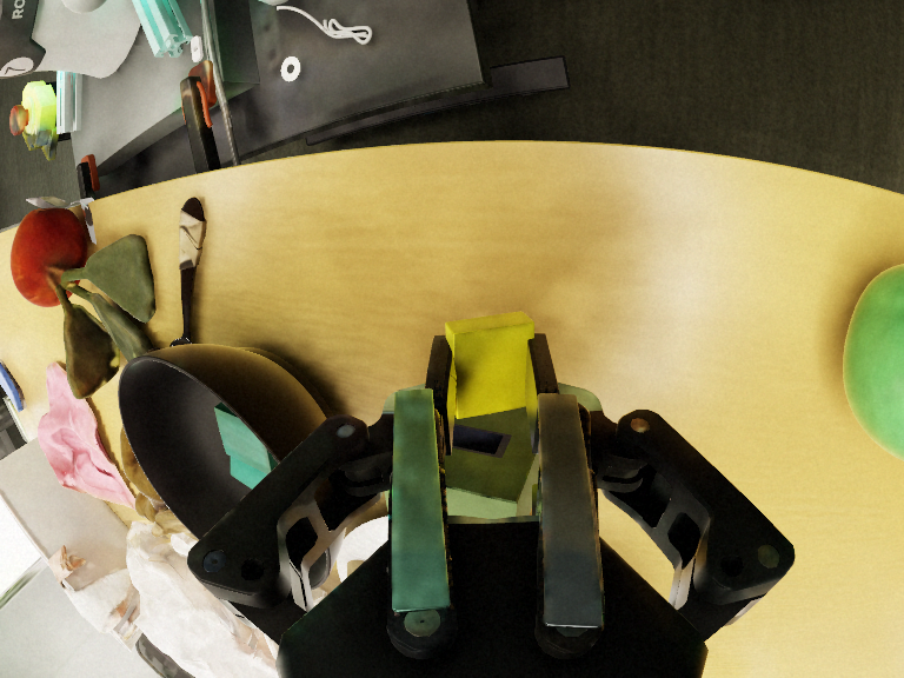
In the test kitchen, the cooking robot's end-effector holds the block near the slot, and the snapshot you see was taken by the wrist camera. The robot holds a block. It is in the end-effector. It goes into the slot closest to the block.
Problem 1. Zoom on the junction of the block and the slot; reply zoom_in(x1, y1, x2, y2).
zoom_in(340, 270, 590, 520)
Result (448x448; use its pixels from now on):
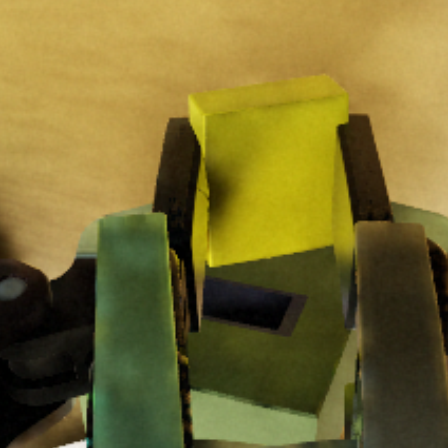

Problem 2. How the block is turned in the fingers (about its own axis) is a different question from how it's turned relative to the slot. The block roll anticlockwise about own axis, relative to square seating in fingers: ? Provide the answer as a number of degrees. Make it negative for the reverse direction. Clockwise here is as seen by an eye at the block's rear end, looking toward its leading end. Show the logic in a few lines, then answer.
Across its leading end, its midline runs from (202, 254) to (332, 231)
Square in the fingers, that would run from (200, 243) to (337, 242)
So it's rolled about 17° anticlockwise
Final answer: 17

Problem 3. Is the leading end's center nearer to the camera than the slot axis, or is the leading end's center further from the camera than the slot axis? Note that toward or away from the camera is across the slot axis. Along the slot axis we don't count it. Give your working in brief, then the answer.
Leading end at (268, 243), slot at (222, 300)
Gap along the axis ≈ 19.3 mm
Pushed straight in, it lands at (267, 317)
Its miss has a component of 16.9 px nearer to the camera
Scale that way ≈ 2.8 px/mm
Offset = 16.9 / 2.8 = 6.0 mm
Final answer: Nearer

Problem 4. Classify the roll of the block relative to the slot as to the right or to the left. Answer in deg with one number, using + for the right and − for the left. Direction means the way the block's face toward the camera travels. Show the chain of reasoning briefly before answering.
Across its leading end, its midline runs from (202, 254) to (332, 231)
Matched to the slot, that would run from (205, 232) to (335, 253)
So it's rolled about 36° to the right
Final answer: 36
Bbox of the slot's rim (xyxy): [151, 272, 293, 330]
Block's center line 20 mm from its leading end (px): (268, 154)
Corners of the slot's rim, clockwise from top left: (173, 272), (293, 296), (277, 330), (151, 303)
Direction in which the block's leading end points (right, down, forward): [0.04, 0.92, 0.40]
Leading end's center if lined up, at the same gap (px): (220, 227)
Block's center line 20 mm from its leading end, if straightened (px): (269, 155)
